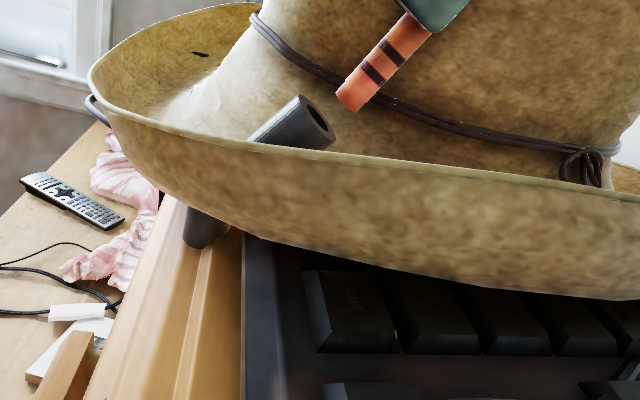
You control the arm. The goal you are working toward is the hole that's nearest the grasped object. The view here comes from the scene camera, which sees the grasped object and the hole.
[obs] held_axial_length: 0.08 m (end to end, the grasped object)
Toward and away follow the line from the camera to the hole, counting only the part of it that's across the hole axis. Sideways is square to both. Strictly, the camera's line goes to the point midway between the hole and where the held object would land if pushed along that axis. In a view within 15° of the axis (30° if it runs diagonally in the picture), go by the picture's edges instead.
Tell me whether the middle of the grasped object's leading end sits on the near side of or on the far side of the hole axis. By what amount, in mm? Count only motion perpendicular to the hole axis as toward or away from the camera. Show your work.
Leading end at [345, 103], hole at [317, 117]
Gap along the axis ≈ 8.2 mm
Pushed straight in, it lands at [321, 122]
Its miss has a component of 0.3 px to the far side
Scale that way ≈ 0.78 px/mm
Offset = 0.3 / 0.78 = 0.4 mm
Answer: Far side, 0.4 mm

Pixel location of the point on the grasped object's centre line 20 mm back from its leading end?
[400, 43]

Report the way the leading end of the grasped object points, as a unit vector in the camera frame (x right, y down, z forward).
[-0.66, 0.65, 0.38]

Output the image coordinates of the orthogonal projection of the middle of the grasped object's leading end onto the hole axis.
[341, 98]
